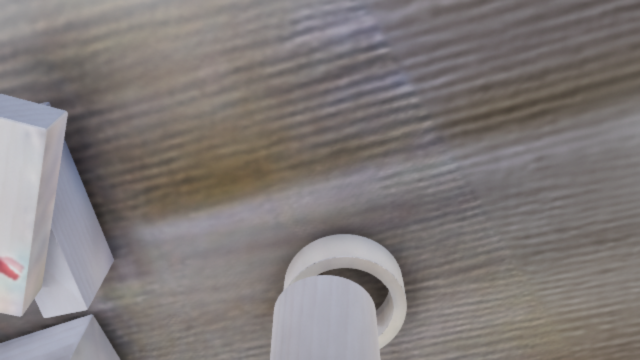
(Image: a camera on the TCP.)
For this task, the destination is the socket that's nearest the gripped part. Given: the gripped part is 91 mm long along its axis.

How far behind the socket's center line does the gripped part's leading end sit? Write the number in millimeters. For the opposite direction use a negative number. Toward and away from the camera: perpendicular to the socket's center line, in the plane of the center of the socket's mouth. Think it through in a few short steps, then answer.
Leading end at (324, 314), socket at (344, 309)
Gap along the axis ≈ 21.8 mm
Pushed straight in, it lands at (324, 274)
Its miss has a component of 35.9 px toward the viewer
Scale that way ≈ 2.53 px/mm
Offset = 35.9 / 2.53 = 14.2 mm
Final answer: -14.2

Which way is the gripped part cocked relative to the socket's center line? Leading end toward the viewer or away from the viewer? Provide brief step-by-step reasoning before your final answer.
If it were straight, the gripped part would be seen about 36° from end-on
It's seen about 43° from end-on
Its tail end leans 43 - 36 = 7° away from the viewer, so its leading end points toward the viewer
Final answer: toward
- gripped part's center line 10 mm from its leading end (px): (324, 338)
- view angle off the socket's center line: 36 degrees
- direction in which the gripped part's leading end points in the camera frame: [0.00, -0.54, 0.84]
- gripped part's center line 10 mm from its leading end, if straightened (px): (324, 335)
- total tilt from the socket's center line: 7 degrees
